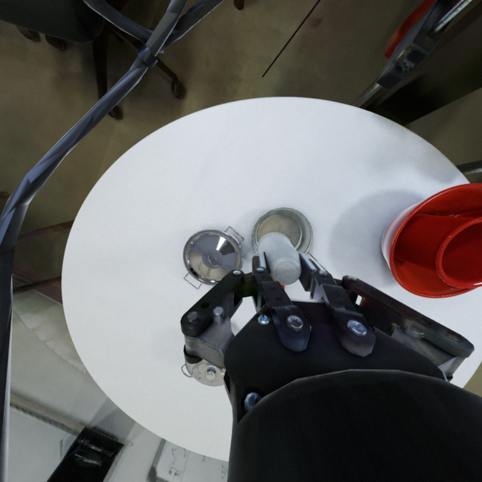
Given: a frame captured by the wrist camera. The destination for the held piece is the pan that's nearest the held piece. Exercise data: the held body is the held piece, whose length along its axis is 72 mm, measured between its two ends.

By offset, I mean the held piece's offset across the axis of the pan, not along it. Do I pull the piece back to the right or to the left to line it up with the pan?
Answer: right
